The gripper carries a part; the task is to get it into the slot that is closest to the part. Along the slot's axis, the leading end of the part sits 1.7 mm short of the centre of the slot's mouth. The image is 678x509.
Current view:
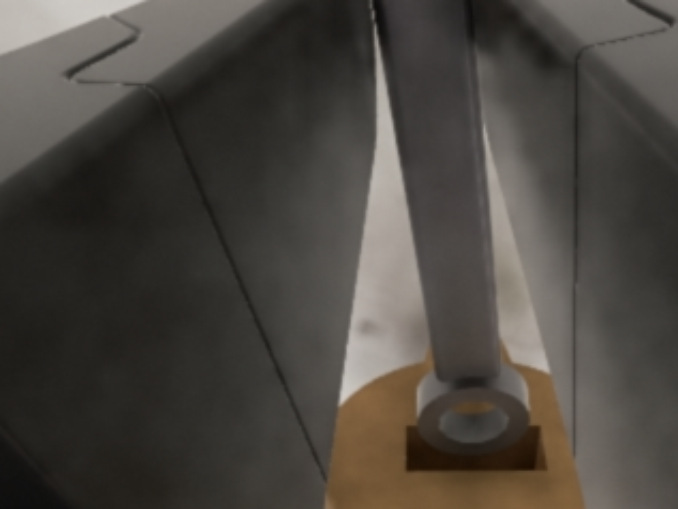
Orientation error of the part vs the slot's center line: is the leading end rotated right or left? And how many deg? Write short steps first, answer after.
Leading end at (477, 440)
50 mm back along its center line: (442, 205)
If it were straight, that would be at (494, 154)
The difference has a component of 46.8 px left
At about 7.92 px/mm, that's 46.8 / 7.92 = 5.9 mm
Its tail end leans asin(5.9 / 50) = 7° that way, so its leading end points right
=> 7° right

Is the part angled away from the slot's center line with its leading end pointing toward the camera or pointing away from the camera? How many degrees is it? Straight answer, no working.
14° away

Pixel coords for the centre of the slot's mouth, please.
(475, 447)

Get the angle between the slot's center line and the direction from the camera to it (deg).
48

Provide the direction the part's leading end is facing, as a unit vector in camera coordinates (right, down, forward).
[0.04, 0.61, 0.79]

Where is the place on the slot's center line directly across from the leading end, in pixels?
(475, 440)

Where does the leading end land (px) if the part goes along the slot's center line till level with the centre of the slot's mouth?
(476, 447)
